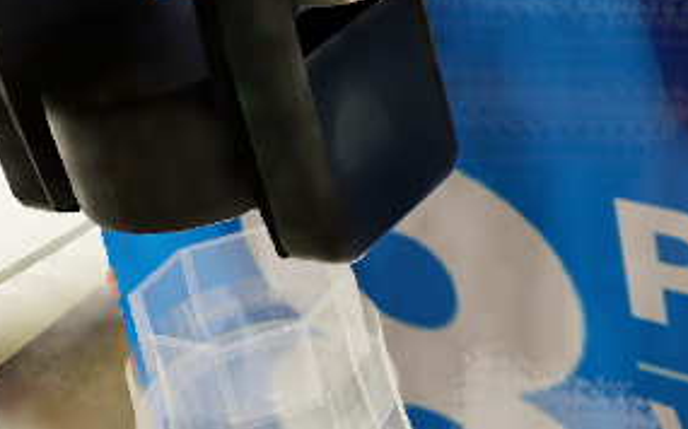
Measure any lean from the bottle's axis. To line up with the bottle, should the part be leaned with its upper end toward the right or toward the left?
Its upper end should be leaned toward the right.
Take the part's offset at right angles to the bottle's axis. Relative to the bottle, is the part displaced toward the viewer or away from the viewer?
Toward the viewer
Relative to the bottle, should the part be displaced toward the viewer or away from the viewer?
Away from the viewer
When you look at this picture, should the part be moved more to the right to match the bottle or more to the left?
left
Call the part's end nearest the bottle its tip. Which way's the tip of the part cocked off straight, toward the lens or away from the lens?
Toward
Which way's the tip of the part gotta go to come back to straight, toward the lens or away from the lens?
Away
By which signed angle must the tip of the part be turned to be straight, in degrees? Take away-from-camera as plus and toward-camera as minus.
+2.3°
